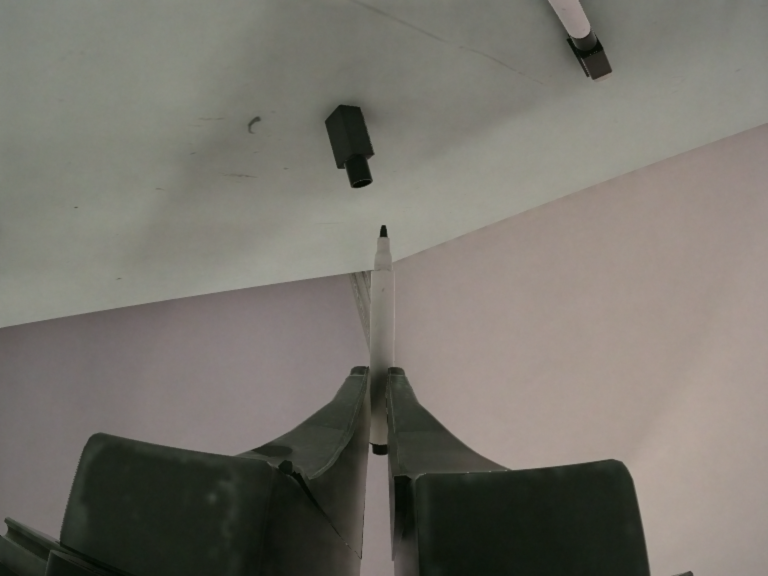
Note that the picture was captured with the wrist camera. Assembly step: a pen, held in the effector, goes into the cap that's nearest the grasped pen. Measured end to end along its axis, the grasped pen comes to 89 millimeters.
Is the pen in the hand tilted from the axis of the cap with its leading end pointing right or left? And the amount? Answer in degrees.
Right, 16°
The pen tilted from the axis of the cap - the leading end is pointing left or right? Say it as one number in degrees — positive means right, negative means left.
16
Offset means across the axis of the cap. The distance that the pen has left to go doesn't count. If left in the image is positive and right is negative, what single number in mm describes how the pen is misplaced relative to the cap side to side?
-4 mm
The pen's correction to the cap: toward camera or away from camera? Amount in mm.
Toward camera, 2 mm.
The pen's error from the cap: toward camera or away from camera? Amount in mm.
Away from camera, 2 mm.
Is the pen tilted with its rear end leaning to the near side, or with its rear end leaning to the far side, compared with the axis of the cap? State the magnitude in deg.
Near side, 1°
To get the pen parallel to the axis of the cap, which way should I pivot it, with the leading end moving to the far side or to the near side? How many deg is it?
Near side, 1°
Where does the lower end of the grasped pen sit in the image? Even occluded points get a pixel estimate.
(383, 225)
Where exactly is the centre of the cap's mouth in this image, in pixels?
(361, 183)
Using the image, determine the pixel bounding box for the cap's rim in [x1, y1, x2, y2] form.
[352, 179, 370, 187]
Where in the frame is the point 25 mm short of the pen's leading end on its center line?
(382, 289)
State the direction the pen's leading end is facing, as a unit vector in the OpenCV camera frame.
[0.01, -1.00, 0.08]
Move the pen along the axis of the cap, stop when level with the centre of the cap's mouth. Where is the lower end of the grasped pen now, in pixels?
(371, 183)
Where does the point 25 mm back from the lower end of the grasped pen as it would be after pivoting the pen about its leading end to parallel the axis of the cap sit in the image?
(401, 287)
